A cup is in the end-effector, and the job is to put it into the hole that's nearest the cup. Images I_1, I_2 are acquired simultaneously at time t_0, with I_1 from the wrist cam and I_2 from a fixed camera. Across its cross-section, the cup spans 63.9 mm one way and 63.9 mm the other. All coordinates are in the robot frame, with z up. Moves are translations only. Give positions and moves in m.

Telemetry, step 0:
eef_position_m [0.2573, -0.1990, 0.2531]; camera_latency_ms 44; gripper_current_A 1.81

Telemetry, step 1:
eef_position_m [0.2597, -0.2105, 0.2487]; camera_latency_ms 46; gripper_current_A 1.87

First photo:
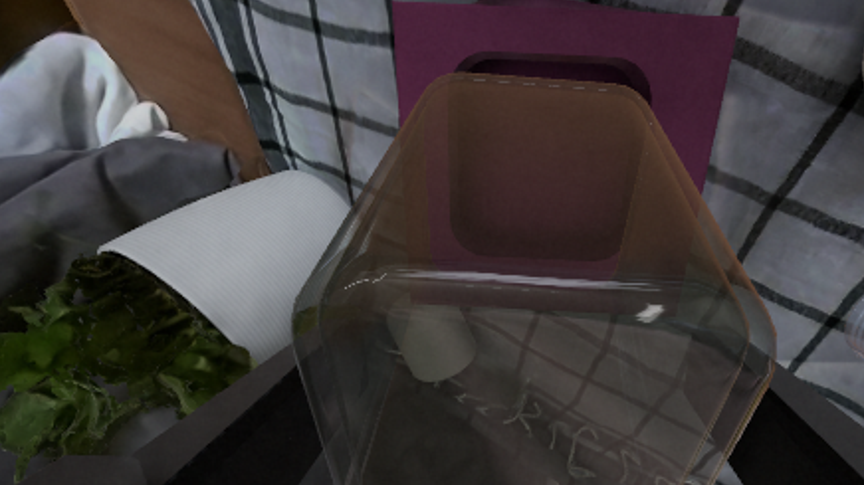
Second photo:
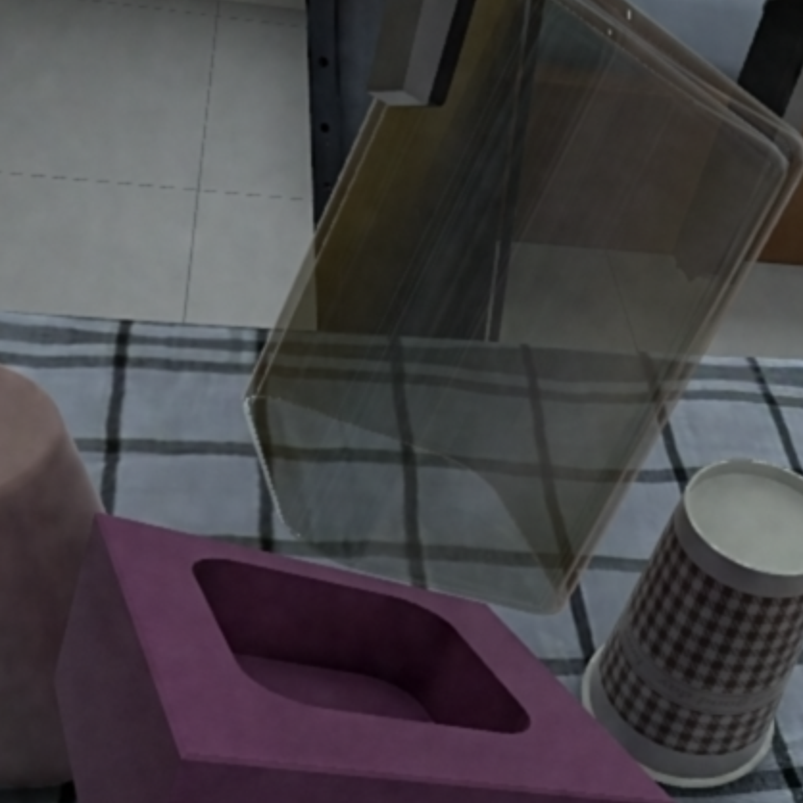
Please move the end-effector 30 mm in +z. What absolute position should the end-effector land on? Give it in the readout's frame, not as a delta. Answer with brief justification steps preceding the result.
Now at [0.2597, -0.2105, 0.2487]
Move by [0.0000, 0.0000, 0.0300]
x: 0.2597 + 0.0000 = 0.2597
y: -0.2105 + 0.0000 = -0.2105
z: 0.2487 + 0.0300 = 0.2787
=> [0.2597, -0.2105, 0.2787]
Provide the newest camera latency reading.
46 ms
